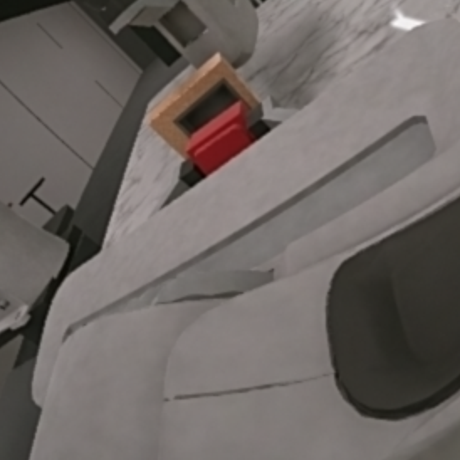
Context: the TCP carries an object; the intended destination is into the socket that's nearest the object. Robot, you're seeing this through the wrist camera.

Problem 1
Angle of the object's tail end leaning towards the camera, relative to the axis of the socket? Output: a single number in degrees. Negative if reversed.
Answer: +1.8
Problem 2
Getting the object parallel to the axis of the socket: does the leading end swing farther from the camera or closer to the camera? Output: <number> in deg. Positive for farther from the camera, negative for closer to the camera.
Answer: -1.8
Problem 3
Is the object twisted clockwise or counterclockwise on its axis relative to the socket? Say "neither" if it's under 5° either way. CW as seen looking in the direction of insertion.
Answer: neither
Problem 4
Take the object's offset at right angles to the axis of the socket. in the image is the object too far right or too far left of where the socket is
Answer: too far right
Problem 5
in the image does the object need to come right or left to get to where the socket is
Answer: left
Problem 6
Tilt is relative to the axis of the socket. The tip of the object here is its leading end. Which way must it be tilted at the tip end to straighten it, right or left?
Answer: left
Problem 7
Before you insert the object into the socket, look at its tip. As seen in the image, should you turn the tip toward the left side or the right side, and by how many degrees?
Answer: The left side, 8.8 degrees
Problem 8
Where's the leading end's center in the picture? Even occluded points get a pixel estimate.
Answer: (235, 141)
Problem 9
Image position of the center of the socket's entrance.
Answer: (220, 123)
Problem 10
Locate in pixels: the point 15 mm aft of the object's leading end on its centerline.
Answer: (233, 154)
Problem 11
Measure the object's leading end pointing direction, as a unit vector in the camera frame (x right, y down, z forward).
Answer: [0.10, -0.44, 0.89]
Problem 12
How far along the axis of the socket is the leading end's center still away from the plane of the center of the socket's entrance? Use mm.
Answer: Can't tell exactly at this size: roughly 24 to 47 mm. A closer look would settle it.
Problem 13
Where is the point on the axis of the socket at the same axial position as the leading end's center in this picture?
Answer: (223, 145)
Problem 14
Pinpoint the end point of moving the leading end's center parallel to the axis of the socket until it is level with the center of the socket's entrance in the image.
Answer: (230, 119)
